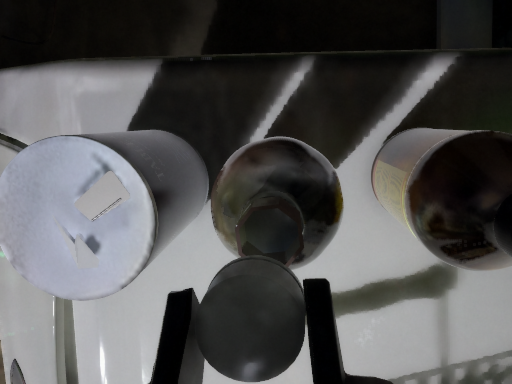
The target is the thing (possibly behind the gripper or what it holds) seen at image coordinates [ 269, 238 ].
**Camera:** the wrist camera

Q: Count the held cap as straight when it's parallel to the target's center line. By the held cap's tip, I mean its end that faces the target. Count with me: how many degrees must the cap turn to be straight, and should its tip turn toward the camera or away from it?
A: 3.6 degrees, toward the camera.
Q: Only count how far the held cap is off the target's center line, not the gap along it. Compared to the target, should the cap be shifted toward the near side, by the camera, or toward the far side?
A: Toward the near side, 14.5 mm.
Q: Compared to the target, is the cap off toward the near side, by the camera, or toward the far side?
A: Toward the far side, 14.5 mm.
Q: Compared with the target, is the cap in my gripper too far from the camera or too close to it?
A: It's too far from the camera.
